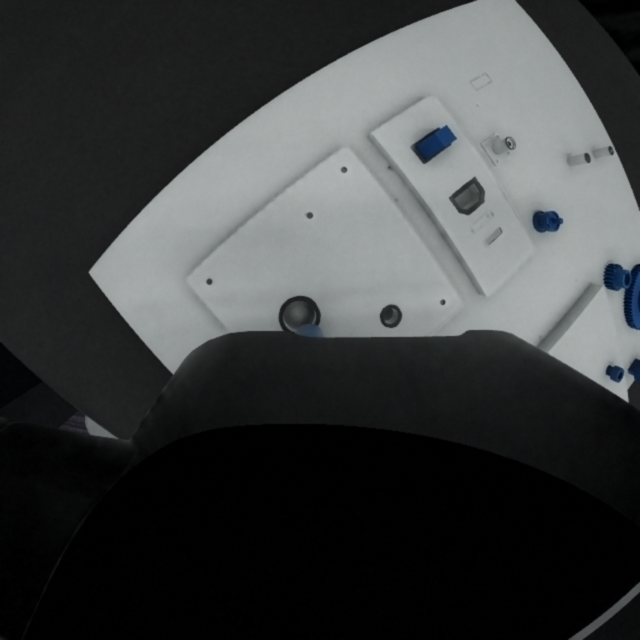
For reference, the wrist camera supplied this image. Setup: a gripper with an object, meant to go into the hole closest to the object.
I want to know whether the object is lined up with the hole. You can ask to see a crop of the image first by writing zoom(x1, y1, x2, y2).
zoom(260, 280, 390, 410)
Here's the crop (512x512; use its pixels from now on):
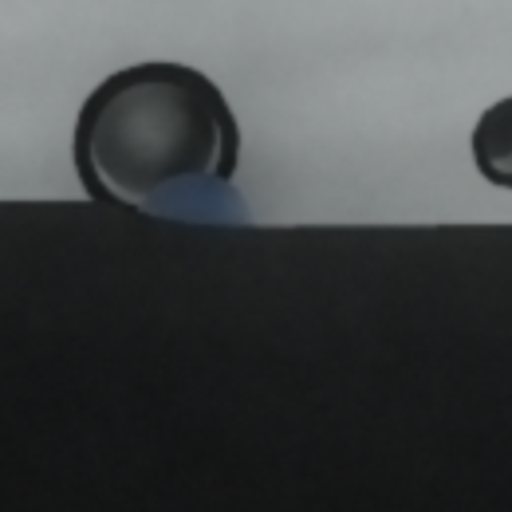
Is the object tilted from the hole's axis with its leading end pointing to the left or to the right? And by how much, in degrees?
Hard to tell from this view: somewhere between 14° left and 24° right. I'd look again from closer, or from another side.
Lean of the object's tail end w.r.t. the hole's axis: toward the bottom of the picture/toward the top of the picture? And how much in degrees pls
Can't tell exactly from this view: somewhere between 20° up and 18° down. I'd look again from closer, or from another side.
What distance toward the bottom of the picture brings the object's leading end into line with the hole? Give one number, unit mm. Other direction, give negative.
-10.8
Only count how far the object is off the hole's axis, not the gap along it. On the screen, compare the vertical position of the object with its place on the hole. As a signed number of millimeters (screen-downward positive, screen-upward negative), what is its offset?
+10.8 mm
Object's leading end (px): (194, 230)
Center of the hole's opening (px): (155, 146)
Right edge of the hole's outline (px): (221, 145)
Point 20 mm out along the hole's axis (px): (161, 180)
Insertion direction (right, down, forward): [-0.10, -0.21, 0.97]
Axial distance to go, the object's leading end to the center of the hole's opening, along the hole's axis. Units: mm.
Can't tell exactly when looking along the axis: probably 0 to 8 mm. A side view would settle it.
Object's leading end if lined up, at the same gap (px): (156, 150)
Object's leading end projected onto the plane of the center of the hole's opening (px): (193, 225)
